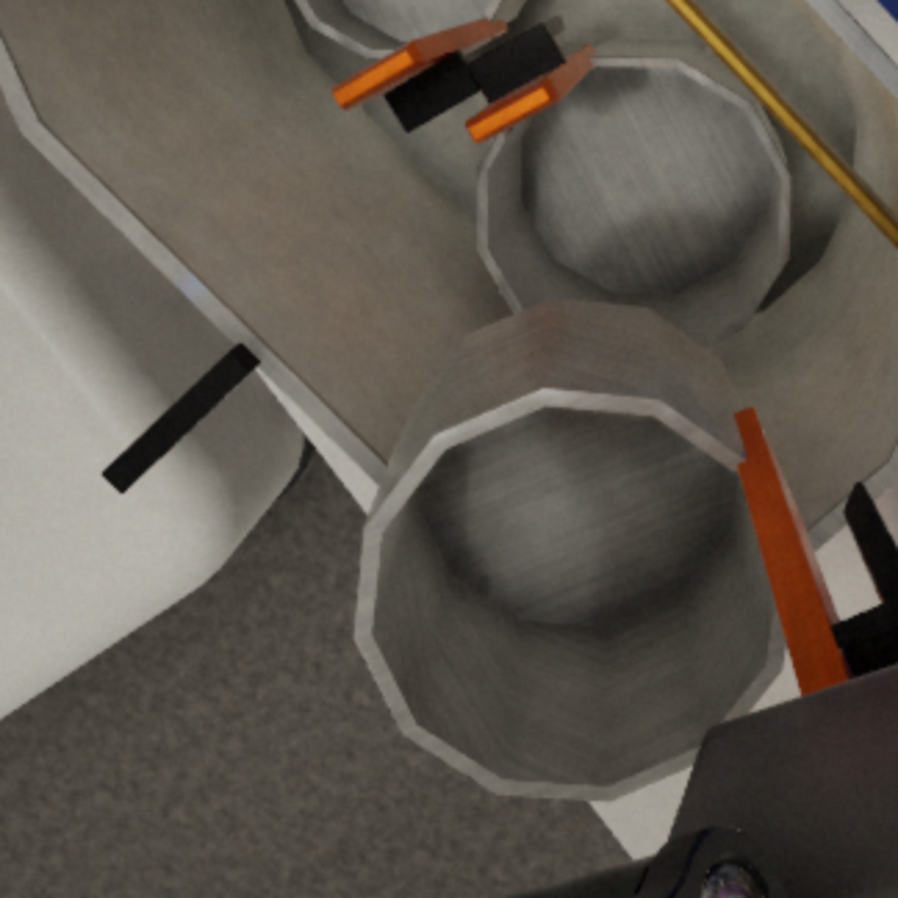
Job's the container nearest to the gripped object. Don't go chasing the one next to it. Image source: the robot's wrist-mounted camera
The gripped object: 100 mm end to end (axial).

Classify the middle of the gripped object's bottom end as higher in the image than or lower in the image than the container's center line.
lower
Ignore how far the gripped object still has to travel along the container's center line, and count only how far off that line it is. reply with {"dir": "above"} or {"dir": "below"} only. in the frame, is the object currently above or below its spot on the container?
{"dir": "below"}
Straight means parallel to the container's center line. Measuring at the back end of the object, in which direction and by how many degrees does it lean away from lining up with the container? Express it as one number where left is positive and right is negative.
-5.3°
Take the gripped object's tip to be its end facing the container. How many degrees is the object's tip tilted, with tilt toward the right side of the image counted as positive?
-5.3°
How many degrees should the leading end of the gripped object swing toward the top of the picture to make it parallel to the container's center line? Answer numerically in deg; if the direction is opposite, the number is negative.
0.5
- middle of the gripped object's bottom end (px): [580, 468]
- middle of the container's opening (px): [632, 213]
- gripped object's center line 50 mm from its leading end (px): [575, 673]
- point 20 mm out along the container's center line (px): [625, 237]
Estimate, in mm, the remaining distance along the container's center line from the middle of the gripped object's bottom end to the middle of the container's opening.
Can't tell exactly when looking along the axis: about 49 to 74 mm. A look from the side would help.
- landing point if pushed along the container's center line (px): [618, 319]
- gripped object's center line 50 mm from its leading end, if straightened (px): [527, 678]
